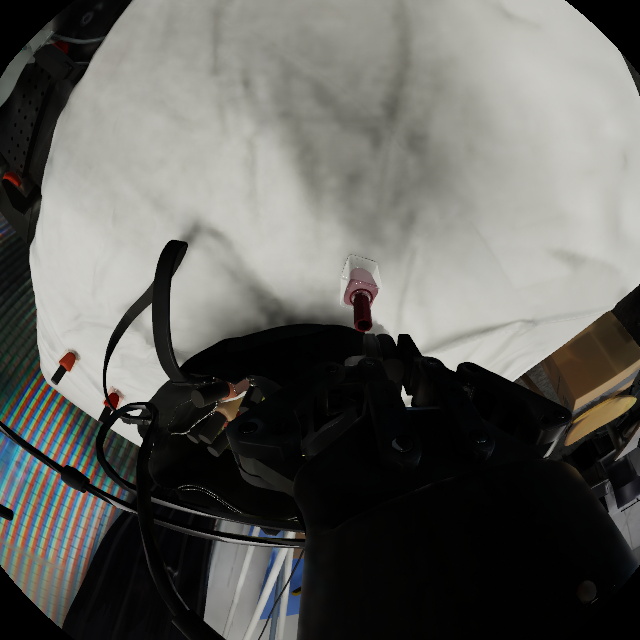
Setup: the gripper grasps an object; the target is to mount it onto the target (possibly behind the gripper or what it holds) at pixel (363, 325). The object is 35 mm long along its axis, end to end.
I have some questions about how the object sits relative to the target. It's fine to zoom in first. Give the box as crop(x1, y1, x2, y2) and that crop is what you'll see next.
crop(320, 300, 440, 420)
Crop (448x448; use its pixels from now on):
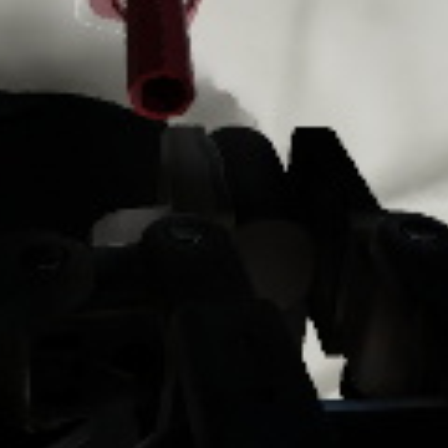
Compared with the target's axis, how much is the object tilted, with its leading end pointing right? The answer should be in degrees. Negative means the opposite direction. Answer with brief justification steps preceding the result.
Leading end at (232, 168)
30 mm back along its center line: (261, 252)
If it were straight, that would be at (249, 303)
The difference has a component of 14.9 px right
At about 6.43 px/mm, that's 14.9 / 6.43 = 2.3 mm
Its back end leans asin(2.3 / 30) = 4° that way, so its leading end points left
=> -4
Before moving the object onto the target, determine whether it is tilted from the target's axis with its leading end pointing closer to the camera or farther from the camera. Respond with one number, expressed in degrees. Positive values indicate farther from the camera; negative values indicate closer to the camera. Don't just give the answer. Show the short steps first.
If it were straight, the object would be seen about 46° from end-on
It's seen about 27° from end-on
Its back end leans 46 - 27 = 19° closer to the camera, so its leading end points farther from the camera
=> 19
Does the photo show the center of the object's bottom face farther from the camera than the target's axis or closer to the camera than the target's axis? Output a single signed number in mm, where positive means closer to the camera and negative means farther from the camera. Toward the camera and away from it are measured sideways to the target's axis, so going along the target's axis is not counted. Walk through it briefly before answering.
Leading end at (232, 168), target at (162, 95)
Gap along the axis ≈ 14.4 mm
Pushed straight on, it lands at (225, 113)
Its miss has a component of 24.8 px farther from the camera
Scale that way ≈ 4.0 px/mm
Offset = 24.8 / 4.0 = 6.2 mm
=> -6.2
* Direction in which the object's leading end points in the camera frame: [0.06, -0.34, 0.94]
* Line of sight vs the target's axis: 41°
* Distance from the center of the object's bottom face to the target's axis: 12.9 mm
